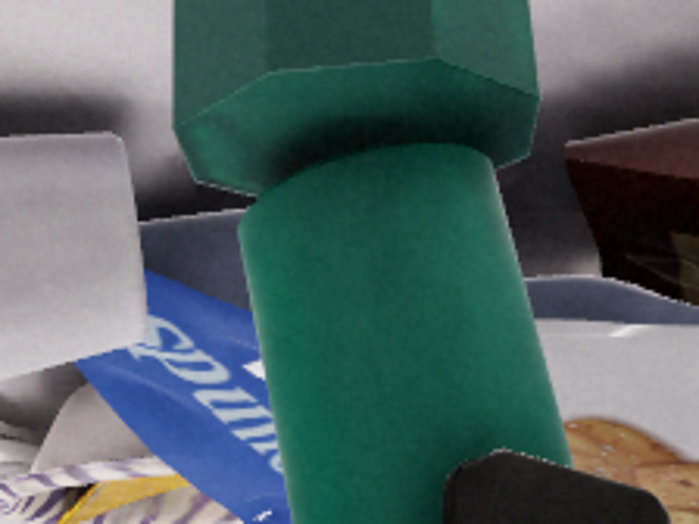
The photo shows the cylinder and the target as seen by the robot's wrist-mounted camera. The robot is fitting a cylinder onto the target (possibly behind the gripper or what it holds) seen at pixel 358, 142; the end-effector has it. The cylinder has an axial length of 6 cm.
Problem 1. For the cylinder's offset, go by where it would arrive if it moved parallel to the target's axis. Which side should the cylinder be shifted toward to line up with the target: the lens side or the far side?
the lens side

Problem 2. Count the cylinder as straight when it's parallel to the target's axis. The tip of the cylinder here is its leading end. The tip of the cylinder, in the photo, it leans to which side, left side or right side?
left

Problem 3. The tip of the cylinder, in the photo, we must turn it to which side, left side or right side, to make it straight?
right
